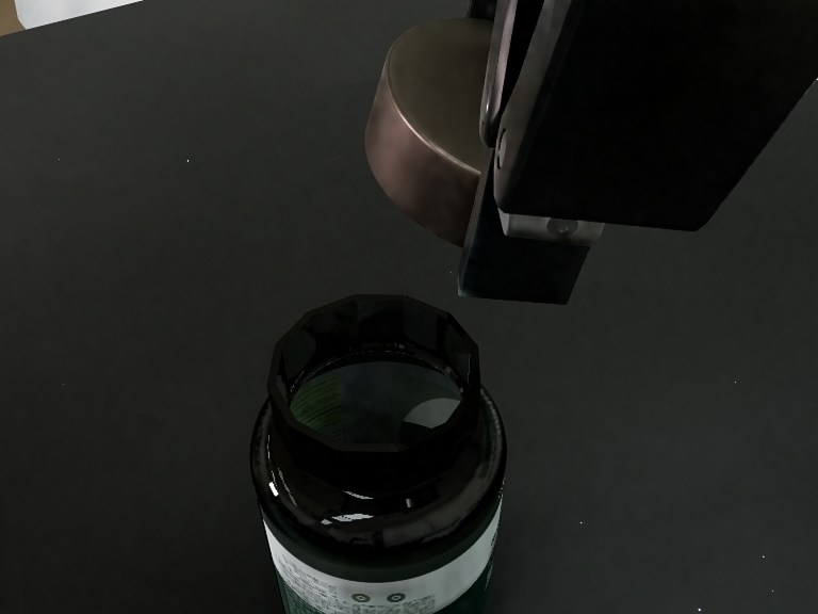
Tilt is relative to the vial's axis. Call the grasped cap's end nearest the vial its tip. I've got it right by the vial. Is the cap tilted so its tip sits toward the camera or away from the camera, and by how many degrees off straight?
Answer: Tip away from the camera, 7°
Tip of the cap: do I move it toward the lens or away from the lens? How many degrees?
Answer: Toward the lens, 7°
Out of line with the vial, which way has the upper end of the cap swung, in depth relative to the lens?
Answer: Toward the lens
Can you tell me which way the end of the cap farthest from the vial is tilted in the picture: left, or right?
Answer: Right
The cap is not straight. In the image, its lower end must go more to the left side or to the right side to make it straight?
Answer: right
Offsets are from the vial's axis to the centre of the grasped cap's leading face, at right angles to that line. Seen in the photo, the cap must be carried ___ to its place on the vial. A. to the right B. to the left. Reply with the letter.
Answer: B
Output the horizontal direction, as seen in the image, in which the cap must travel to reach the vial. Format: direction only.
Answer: left
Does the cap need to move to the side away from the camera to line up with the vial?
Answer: No
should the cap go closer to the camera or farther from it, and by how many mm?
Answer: closer to the camera, 25.8 mm
